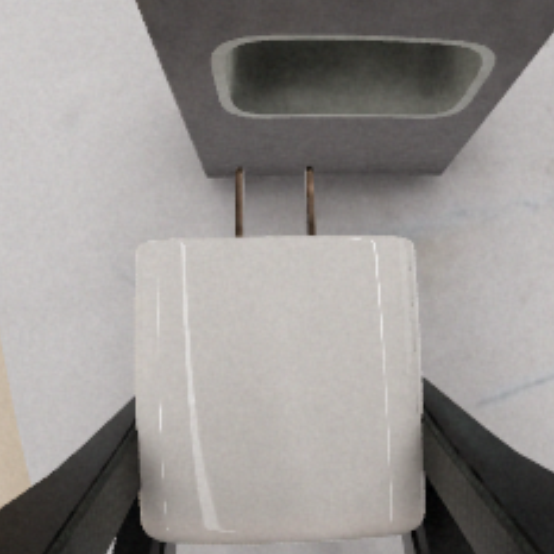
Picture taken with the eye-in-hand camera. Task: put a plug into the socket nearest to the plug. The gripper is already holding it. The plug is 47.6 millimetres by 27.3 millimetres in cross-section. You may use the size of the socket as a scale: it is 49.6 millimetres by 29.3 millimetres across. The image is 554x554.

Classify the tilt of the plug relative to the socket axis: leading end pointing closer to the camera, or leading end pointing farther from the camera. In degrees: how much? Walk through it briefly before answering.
If it were straight, the plug would be seen about 69° from end-on
It's seen about 68° from end-on
Its tail end leans 69 - 68 = 1° closer to the camera, so its leading end points farther from the camera
Final answer: 1° farther

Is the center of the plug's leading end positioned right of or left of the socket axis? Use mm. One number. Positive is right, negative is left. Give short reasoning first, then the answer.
Leading end at (274, 167), socket at (352, 81)
Gap along the axis ≈ 17.8 mm
Pushed straight in, it lands at (273, 86)
Its miss has a component of 79.6 px left
Scale that way ≈ 5.01 px/mm
Offset = 79.6 / 5.01 = 15.9 mm
Final answer: -15.9

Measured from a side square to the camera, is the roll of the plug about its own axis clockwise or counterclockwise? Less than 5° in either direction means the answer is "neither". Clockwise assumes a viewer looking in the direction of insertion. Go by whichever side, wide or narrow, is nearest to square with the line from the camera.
neither

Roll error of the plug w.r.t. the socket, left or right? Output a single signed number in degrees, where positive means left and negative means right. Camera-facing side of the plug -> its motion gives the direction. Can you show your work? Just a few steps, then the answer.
Across its leading end, its midline runs from (236, 168) to (311, 167)
Matched to the socket, that would run from (236, 169) to (311, 167)
So it's rolled about 2° right
Final answer: -2

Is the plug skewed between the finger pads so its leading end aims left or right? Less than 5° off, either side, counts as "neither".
neither
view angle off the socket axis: 60°
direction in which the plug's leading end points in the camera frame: [-0.03, -0.98, 0.18]
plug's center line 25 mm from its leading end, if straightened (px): (276, 299)
